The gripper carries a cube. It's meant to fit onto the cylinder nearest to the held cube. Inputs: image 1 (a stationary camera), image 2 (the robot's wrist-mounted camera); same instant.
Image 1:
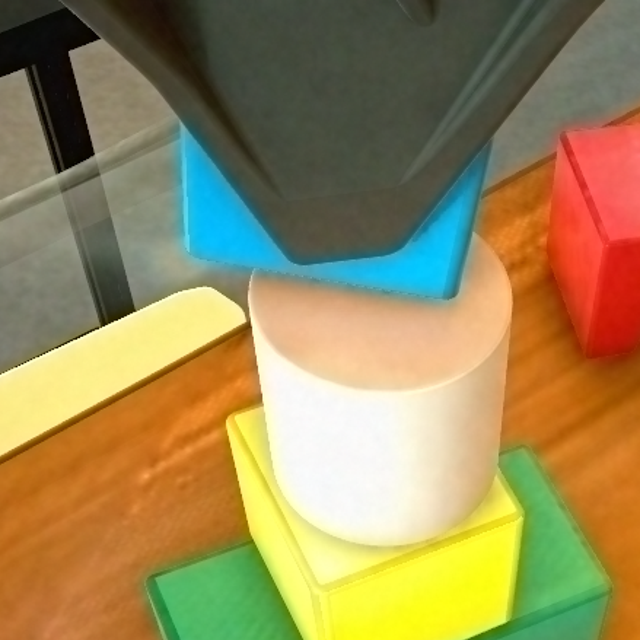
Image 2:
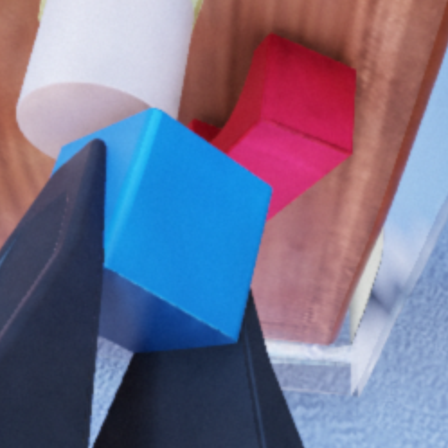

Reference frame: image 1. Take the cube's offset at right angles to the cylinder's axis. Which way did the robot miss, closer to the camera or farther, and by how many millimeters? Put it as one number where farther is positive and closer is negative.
+13 mm
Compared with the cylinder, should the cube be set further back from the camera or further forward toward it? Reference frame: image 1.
Further forward
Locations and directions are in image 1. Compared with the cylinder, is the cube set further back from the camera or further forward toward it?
Further back
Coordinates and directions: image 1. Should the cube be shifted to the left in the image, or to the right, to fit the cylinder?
It should be shifted to the right.
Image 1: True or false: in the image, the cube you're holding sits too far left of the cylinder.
True
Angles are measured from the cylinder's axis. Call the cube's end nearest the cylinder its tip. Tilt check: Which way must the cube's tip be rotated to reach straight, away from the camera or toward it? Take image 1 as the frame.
The tip must be rotated 4° toward the camera.
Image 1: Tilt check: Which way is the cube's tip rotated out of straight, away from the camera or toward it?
The tip is rotated 4° away from the camera.
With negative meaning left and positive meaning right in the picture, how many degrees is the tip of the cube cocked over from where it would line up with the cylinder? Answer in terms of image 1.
-7°
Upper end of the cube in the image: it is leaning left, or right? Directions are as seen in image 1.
right
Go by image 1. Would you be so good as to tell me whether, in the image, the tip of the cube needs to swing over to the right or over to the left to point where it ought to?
It needs to swing 7° over to the right.
